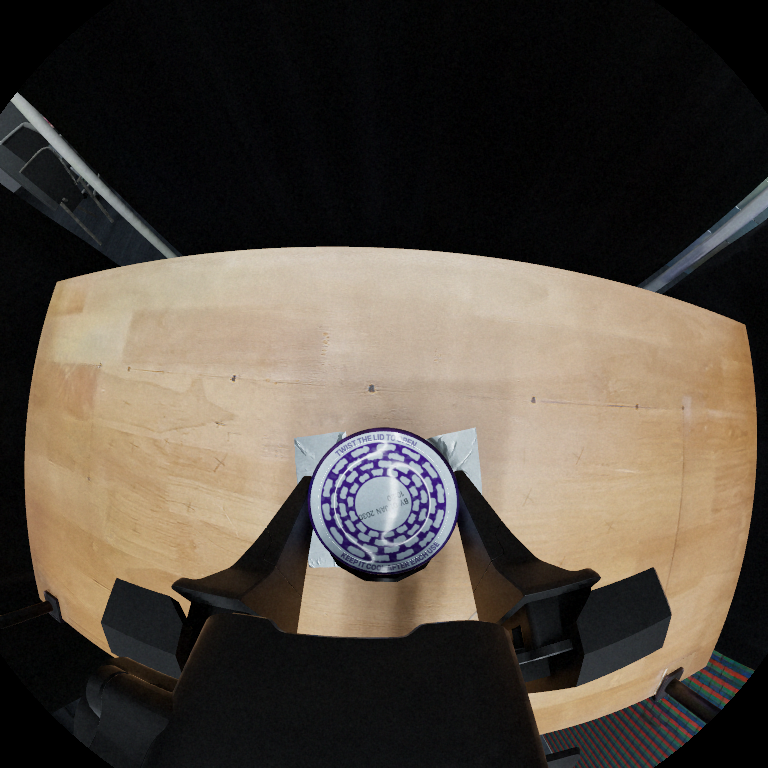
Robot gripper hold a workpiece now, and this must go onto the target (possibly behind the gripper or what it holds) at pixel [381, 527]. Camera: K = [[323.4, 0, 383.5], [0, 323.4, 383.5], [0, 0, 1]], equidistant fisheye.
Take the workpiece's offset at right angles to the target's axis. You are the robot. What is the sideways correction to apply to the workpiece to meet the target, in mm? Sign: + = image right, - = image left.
-1.3 mm

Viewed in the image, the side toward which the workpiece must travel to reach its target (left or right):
Left

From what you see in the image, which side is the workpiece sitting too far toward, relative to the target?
The right

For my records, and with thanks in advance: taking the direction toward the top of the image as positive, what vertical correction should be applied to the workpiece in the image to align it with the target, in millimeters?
-14.6 mm

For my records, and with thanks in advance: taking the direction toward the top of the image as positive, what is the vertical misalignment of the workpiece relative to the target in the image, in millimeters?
+14.6 mm
